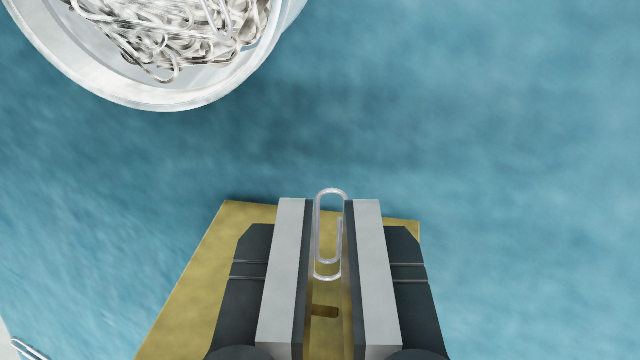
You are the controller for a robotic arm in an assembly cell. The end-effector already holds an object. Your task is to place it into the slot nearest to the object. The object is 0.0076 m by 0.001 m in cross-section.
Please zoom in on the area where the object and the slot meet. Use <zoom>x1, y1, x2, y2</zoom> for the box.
<zoom>220, 150, 420, 350</zoom>
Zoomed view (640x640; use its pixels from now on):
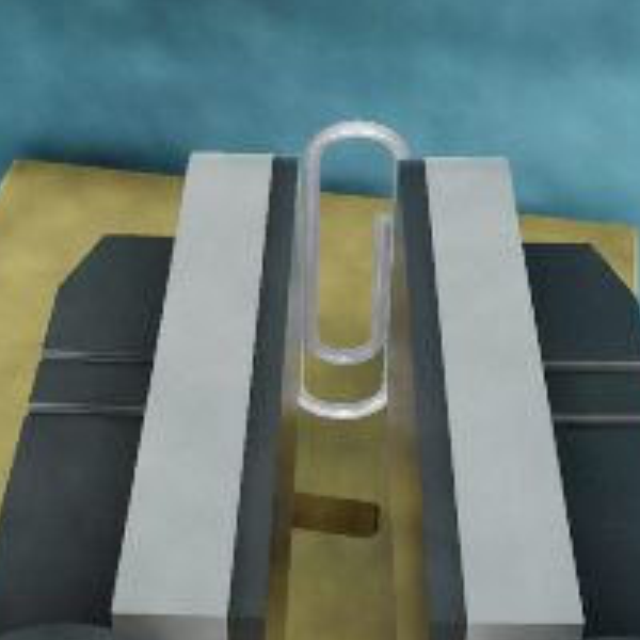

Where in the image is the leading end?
(342, 415)

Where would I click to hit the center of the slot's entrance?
(313, 512)

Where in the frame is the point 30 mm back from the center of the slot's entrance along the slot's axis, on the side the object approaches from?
(320, 195)

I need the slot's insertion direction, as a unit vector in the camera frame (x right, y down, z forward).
[-0.02, 0.85, 0.53]

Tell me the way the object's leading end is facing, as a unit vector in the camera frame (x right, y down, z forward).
[-0.01, 0.74, 0.67]

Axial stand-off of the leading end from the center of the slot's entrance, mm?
12 mm

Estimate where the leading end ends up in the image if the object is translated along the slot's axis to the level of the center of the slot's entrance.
(338, 529)

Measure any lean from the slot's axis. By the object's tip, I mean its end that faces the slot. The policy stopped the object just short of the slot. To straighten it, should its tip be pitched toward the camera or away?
Its tip should be pitched toward the camera.

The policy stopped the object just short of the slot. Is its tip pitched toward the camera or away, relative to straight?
Its tip is pitched away from the camera.

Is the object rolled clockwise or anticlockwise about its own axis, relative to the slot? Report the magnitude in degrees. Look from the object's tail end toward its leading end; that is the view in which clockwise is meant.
9° anticlockwise

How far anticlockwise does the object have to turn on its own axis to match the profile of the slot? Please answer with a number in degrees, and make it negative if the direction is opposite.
-9

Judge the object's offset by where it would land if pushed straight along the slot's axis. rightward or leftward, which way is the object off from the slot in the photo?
rightward

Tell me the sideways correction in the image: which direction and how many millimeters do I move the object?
Left, 2 mm

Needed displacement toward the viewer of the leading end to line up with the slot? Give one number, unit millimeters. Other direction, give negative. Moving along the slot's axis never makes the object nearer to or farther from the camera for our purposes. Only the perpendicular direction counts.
-2

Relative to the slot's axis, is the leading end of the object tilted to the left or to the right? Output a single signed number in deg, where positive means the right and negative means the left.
0

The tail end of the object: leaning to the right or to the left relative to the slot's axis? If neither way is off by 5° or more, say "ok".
ok
